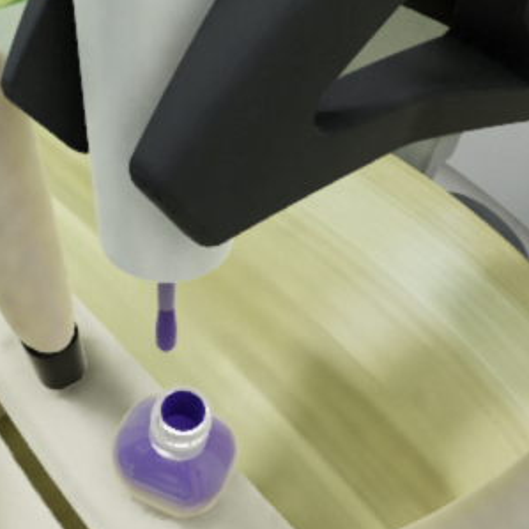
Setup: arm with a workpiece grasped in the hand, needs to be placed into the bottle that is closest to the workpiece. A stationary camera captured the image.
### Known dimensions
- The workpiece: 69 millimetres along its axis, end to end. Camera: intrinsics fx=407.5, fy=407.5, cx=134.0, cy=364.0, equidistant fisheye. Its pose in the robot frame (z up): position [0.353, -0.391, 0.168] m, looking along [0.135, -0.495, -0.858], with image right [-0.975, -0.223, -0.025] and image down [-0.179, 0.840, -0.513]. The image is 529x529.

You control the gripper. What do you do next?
Tilt the workpiece's tail end 2.2° away from the camera, pivoting on its lower end. Move the workpiece 5 mm right and 7 mm towards the camera. Then slide it straight in.

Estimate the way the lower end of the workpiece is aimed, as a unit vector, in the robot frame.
[-0.03, -0.04, -1.00]

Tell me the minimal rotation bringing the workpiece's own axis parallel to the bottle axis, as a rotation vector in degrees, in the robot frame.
[2, -2, 0]

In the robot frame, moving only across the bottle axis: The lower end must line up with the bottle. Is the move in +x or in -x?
-x

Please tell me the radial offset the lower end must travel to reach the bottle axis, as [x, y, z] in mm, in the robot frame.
[-5.3, 6.4, 0.0]

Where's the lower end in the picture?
[166, 345]

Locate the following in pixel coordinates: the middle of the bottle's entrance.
[183, 410]

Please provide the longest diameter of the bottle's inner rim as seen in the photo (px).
44

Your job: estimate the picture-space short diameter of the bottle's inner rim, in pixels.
40

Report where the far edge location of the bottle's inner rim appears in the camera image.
[185, 390]

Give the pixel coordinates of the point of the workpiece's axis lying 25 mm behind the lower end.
[166, 248]

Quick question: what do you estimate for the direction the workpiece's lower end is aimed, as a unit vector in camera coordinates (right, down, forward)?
[0.06, 0.48, 0.87]

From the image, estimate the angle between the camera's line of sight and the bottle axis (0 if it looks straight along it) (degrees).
24.9

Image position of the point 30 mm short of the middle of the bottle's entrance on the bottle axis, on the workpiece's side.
[199, 321]

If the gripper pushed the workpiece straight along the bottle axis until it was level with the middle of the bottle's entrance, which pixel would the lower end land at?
[163, 378]

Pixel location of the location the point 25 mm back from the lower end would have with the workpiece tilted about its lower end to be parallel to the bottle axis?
[172, 244]

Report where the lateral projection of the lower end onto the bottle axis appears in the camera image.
[188, 380]
